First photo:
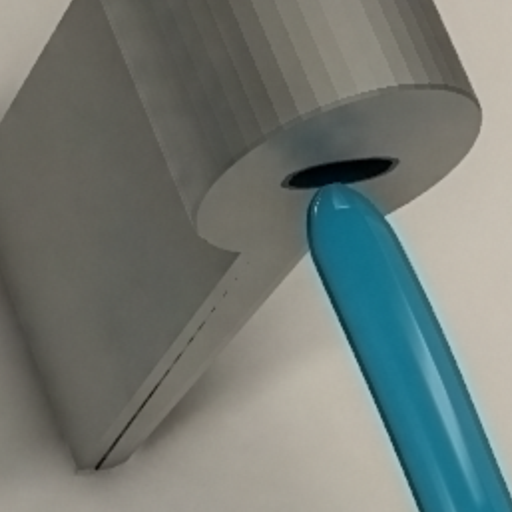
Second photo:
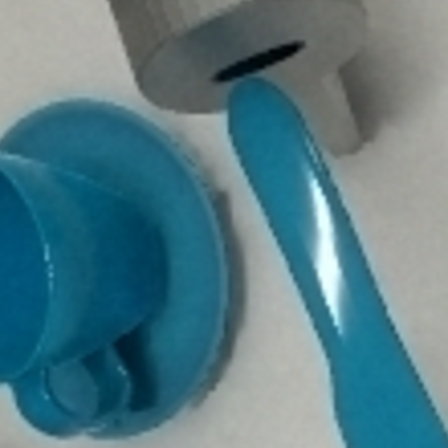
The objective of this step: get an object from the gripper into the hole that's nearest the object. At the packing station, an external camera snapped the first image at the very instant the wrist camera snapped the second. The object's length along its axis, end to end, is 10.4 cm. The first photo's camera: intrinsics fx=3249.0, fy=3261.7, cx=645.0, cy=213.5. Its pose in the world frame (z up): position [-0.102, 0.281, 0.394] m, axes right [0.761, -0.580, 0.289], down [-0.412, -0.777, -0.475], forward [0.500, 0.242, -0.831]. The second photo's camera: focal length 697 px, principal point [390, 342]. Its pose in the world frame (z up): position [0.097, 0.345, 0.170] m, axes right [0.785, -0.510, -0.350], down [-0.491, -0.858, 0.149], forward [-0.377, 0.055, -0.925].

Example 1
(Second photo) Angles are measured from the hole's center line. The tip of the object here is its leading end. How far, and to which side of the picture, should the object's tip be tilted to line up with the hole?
5° to the right

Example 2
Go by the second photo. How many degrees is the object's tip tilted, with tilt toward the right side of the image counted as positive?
-5°

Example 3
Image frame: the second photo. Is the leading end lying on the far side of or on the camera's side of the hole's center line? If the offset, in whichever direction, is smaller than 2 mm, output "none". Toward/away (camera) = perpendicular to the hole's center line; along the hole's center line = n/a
none

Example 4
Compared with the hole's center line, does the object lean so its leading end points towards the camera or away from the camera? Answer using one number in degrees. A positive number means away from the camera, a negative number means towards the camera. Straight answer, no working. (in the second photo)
-4

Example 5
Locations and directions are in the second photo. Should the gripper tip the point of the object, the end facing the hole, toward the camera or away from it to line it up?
Away from it

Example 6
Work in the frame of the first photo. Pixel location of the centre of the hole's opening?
[340, 173]

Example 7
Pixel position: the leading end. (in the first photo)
[328, 187]

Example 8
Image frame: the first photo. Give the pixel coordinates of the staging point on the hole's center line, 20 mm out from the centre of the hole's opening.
[404, 321]

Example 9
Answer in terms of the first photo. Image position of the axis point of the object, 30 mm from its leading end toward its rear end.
[430, 421]

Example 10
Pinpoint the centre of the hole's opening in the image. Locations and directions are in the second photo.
[257, 62]

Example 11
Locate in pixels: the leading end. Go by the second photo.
[244, 80]

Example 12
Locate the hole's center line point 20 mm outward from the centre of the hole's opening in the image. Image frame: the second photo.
[300, 188]

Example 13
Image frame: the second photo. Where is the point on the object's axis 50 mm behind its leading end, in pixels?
[376, 378]

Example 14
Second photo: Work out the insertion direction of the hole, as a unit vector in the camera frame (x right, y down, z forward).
[-0.32, -0.95, -0.03]

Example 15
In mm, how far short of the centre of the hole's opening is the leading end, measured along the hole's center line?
2 mm

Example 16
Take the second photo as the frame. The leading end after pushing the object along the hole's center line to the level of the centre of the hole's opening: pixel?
[239, 68]

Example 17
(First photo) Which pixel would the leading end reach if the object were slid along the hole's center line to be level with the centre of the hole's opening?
[322, 172]
